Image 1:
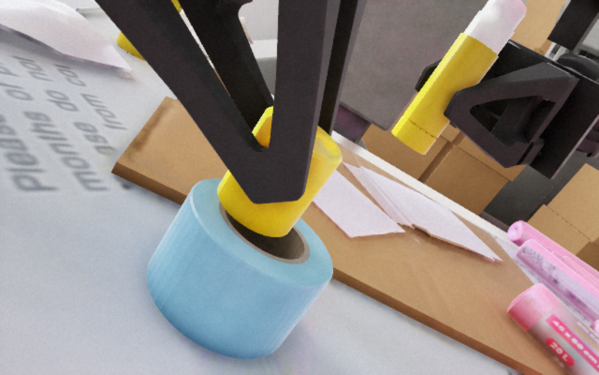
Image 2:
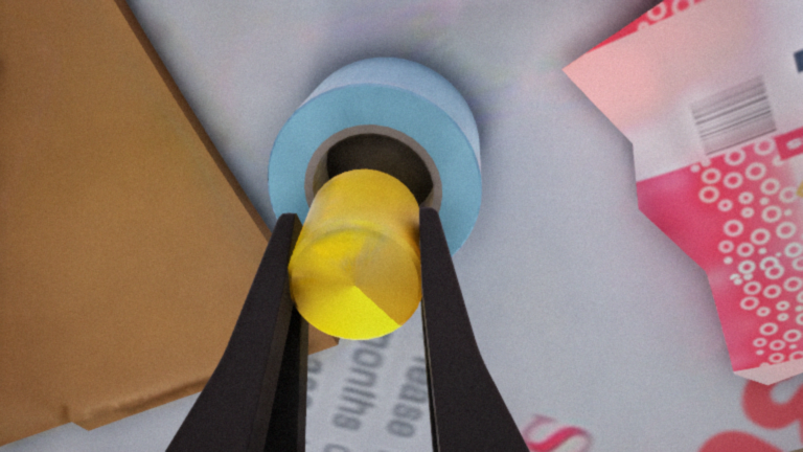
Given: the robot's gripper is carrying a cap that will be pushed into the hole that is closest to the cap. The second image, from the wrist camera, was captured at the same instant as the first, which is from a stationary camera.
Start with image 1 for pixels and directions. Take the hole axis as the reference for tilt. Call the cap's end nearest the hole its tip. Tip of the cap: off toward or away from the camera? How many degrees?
Away, 5.2°
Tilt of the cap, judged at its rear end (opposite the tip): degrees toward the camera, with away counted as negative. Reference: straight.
5.2°
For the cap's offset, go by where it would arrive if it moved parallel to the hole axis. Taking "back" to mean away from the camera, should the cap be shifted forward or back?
forward
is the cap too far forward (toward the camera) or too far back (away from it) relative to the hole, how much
too far back, 2.6 mm
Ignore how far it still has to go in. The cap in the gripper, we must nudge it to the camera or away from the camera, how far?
To the camera, 2.6 mm.
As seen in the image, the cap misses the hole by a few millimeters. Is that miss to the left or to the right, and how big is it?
To the left, 6.2 mm
